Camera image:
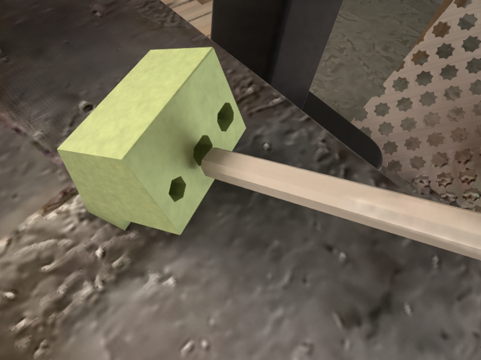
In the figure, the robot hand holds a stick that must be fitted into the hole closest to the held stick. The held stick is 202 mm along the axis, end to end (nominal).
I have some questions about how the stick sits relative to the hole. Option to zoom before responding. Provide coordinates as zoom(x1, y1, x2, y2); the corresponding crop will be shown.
zoom(150, 90, 280, 220)
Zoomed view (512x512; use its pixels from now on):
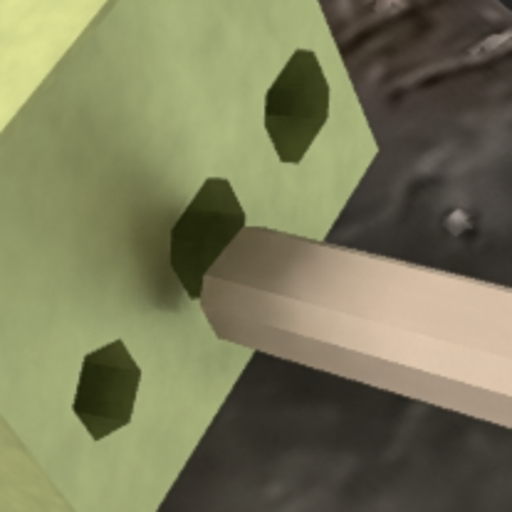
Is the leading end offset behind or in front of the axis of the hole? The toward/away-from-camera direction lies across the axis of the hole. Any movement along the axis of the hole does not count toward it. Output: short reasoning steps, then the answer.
Leading end at (240, 282), hole at (209, 238)
Gap along the axis ≈ 6.5 mm
Pushed straight in, it lands at (184, 274)
Its miss has a component of 20.4 px toward the viewer
Scale that way ≈ 6.37 px/mm
Offset = 20.4 / 6.37 = 3.2 mm
Answer: in front
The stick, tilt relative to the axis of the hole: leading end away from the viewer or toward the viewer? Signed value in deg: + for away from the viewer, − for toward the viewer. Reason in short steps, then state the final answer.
If it were straight, the stick would be seen about 55° from end-on
It's seen about 52° from end-on
Its rear end leans 55 - 52 = 3° toward the viewer, so its leading end points away from the viewer
Answer: +3
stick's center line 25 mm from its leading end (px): (469, 345)
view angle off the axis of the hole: 53 deg
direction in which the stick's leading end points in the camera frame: [-0.80, -0.24, 0.55]
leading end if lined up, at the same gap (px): (264, 245)
